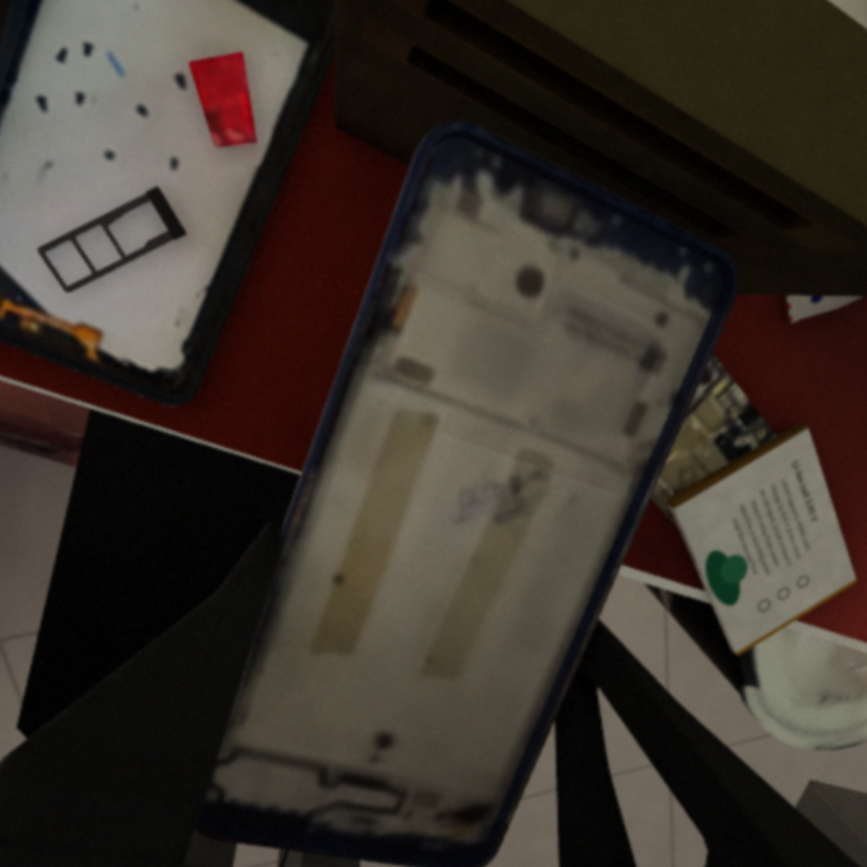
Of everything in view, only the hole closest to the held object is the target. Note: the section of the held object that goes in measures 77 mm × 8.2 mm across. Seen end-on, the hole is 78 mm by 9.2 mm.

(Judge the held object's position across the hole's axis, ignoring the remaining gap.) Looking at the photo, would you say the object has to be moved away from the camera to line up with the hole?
No
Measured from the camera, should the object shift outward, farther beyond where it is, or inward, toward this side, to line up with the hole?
Inward
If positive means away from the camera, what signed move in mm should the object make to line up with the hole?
-2 mm
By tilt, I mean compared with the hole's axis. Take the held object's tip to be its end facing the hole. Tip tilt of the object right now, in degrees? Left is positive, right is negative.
+3°
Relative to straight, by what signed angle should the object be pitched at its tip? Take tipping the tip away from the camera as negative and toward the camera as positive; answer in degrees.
+2°
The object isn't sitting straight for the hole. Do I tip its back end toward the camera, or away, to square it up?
Away
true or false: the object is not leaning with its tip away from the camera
false
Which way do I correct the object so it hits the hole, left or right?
left
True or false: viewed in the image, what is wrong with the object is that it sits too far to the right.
True
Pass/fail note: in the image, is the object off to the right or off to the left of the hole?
Off to the right
